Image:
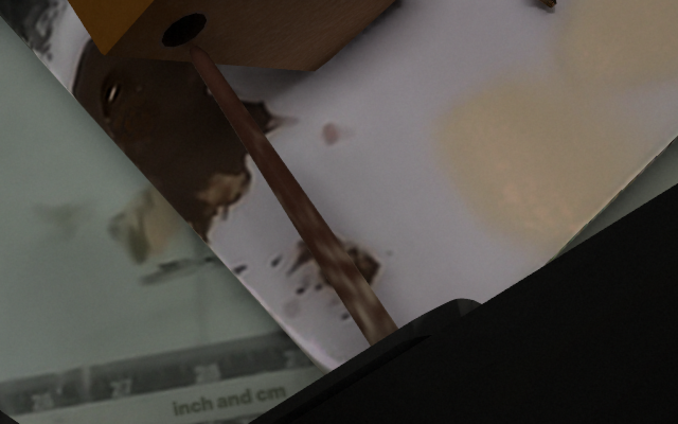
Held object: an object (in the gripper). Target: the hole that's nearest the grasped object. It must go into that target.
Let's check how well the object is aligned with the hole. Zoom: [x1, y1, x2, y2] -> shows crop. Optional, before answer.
[80, 0, 330, 250]
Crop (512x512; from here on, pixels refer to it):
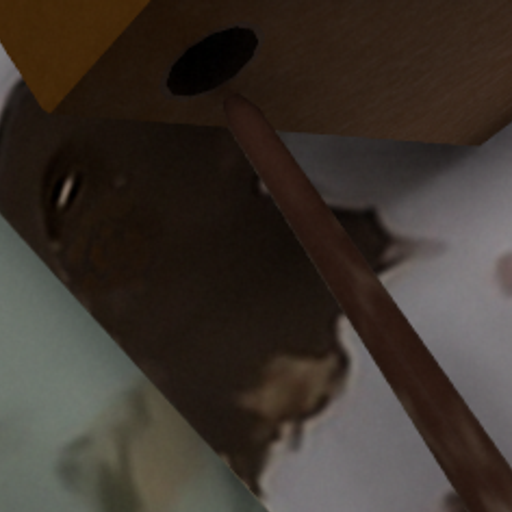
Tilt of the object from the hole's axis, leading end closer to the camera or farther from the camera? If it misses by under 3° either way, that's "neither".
Closer
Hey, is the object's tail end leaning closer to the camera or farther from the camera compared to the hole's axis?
Farther
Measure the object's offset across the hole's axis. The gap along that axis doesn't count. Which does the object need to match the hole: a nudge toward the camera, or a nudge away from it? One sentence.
It needs a nudge toward the camera.
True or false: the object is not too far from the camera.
False
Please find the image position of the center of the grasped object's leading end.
[230, 98]
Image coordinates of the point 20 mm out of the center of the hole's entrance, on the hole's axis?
[343, 259]
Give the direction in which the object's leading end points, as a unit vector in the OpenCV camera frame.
[-0.55, -0.83, 0.07]
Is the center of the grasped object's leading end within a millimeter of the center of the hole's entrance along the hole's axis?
Yes
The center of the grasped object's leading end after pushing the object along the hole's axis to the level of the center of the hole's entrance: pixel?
[226, 91]
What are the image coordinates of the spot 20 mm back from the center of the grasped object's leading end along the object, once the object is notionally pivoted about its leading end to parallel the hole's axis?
[356, 287]
